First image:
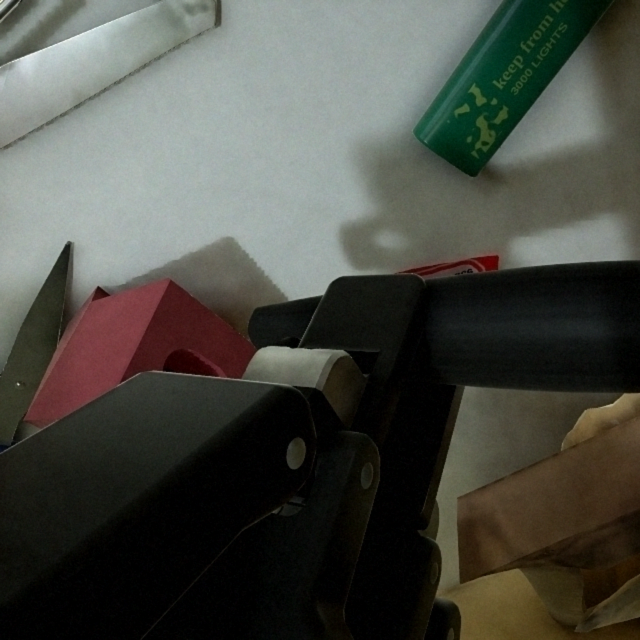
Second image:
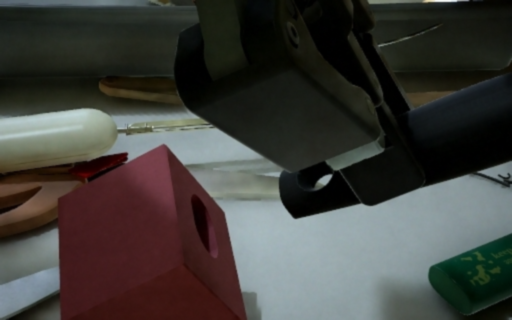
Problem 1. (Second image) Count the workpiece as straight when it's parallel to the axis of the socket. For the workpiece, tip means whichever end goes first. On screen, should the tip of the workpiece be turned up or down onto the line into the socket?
down

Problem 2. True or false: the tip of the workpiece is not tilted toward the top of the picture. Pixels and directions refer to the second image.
False

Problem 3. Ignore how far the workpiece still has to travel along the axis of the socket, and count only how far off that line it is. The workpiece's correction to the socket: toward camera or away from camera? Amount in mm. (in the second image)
Toward camera, 9.9 mm.

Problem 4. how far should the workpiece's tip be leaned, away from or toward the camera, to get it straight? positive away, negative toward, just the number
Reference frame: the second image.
-7°

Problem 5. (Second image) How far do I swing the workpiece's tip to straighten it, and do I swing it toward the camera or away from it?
7°, toward the camera

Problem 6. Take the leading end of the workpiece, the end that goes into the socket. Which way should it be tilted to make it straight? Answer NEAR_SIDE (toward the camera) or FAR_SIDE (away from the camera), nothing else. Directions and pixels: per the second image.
NEAR_SIDE

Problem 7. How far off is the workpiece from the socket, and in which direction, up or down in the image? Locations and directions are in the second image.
2.8 mm down
